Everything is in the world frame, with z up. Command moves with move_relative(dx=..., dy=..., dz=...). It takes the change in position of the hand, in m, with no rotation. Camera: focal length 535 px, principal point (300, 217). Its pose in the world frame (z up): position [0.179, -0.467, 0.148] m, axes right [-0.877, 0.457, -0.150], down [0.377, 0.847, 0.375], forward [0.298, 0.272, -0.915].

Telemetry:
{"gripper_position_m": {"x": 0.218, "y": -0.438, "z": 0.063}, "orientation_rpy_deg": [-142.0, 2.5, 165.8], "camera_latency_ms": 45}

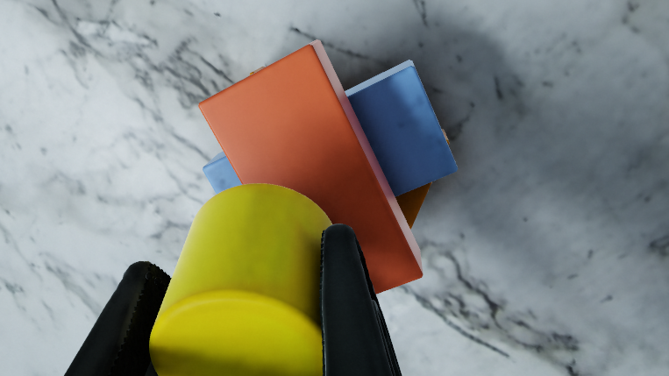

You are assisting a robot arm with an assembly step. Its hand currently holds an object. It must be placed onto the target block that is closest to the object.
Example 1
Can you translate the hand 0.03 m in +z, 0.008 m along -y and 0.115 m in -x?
move_relative(dx=-0.115, dy=-0.008, dz=0.030)

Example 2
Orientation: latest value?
[-142.0, 2.5, 165.8]
